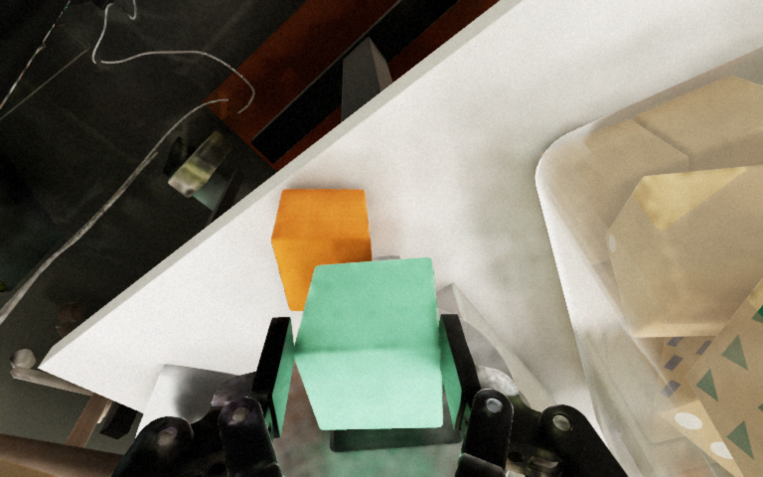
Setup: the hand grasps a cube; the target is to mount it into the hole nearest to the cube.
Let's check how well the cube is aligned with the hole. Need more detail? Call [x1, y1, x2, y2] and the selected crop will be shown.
[230, 177, 530, 477]
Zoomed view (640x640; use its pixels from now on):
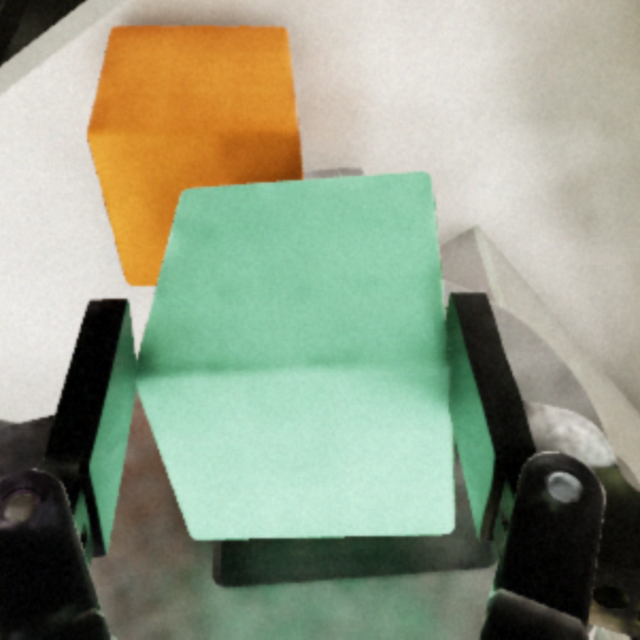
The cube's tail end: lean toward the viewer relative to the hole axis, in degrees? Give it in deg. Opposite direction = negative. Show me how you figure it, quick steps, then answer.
If it were straight, the cube would be seen about 33° from end-on
It's seen about 34° from end-on
Its tail end leans 34 - 33 = 1° away from the viewer, so its leading end points toward the viewer
So: -1
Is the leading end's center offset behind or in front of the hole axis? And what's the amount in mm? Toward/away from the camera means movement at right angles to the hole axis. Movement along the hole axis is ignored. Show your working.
Leading end at [325, 431], hole at [347, 455]
Gap along the axis ≈ 5.3 mm
Pushed straight in, it lands at [326, 444]
Its miss has a component of 13.1 px away from the viewer
Scale that way ≈ 3.64 px/mm
Offset = 13.1 / 3.64 = 3.6 mm
So: Behind, 3.6 mm
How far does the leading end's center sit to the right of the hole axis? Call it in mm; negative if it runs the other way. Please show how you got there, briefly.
Leading end at [325, 431], hole at [347, 455]
Gap along the axis ≈ 5.3 mm
Pushed straight in, it lands at [326, 444]
Its miss has a component of 19.4 px to the left
Scale that way ≈ 4.02 px/mm
Offset = 19.4 / 4.02 = 4.8 mm
So: -4.8
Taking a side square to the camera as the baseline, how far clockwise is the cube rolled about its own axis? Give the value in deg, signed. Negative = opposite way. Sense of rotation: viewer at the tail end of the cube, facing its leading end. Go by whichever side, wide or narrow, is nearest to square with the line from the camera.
14
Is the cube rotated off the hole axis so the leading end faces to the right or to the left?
Right
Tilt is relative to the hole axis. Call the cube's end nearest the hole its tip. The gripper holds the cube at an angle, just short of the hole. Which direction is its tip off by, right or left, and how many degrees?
Right, 4 degrees
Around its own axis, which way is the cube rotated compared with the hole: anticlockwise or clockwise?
Clockwise
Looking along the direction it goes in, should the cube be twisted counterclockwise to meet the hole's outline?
Yes.
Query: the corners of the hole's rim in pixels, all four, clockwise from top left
[223, 365], [456, 348], [502, 567], [209, 589]
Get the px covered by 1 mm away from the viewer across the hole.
3.7
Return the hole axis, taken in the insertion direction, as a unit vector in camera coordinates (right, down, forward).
[0.06, 0.79, 0.61]
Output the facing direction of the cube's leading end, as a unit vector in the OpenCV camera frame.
[0.14, 0.79, 0.60]
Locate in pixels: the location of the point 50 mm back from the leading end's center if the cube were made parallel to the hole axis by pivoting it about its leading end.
[310, 296]
